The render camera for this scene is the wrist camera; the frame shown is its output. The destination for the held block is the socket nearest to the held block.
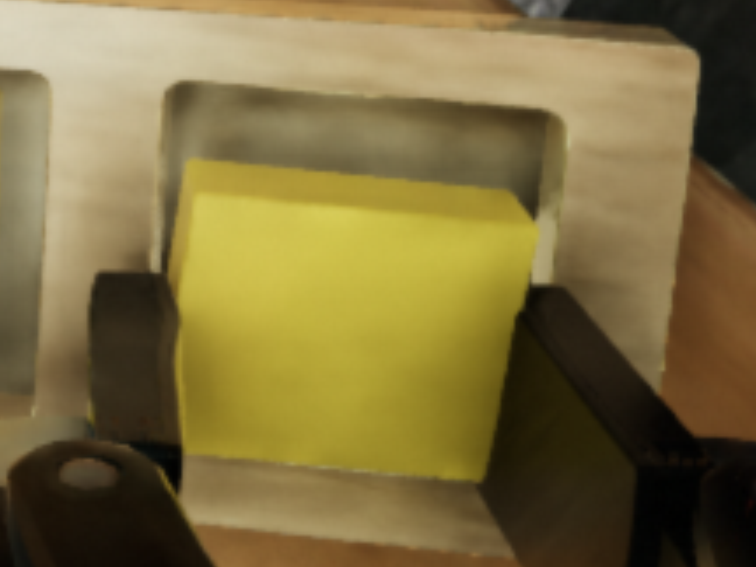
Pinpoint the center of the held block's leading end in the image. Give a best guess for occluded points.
(325,297)
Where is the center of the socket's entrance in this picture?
(346,283)
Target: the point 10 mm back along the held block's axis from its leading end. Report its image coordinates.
(343,339)
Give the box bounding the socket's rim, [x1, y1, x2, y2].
[137, 78, 569, 488]
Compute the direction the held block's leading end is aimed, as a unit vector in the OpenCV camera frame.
[0.00, -0.27, 0.96]
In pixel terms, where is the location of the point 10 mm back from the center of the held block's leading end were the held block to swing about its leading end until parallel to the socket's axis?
(327,325)
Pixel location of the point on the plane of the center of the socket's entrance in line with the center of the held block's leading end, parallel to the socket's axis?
(324,287)
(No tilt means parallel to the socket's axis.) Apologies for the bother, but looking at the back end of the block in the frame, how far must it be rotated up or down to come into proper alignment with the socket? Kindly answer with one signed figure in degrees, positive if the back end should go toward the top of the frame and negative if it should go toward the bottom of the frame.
+8°
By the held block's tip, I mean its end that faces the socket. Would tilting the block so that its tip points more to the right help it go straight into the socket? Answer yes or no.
yes
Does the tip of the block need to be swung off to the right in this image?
Yes.
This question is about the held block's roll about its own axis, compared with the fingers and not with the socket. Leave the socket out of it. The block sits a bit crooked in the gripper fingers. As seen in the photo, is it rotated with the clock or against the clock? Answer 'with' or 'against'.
with
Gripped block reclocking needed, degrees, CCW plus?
+4°
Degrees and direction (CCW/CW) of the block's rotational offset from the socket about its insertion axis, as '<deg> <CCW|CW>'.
3 CW
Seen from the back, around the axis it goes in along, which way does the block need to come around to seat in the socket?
Counterclockwise
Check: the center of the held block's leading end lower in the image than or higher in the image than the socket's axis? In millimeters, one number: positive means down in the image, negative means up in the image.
0.5
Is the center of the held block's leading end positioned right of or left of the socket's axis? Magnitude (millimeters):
2.1 mm left
